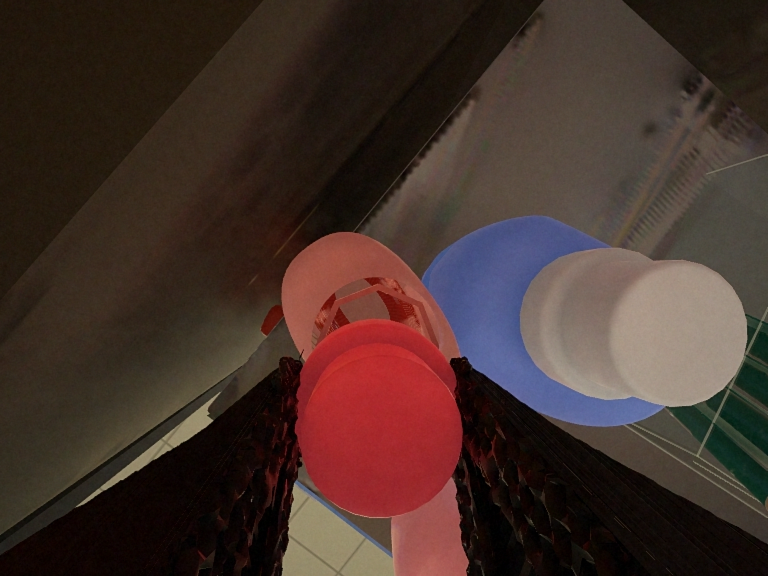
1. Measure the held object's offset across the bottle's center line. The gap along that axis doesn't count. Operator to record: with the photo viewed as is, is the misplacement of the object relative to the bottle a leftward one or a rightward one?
Leftward

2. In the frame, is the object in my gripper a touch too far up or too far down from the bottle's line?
down

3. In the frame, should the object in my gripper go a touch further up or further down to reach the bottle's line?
up
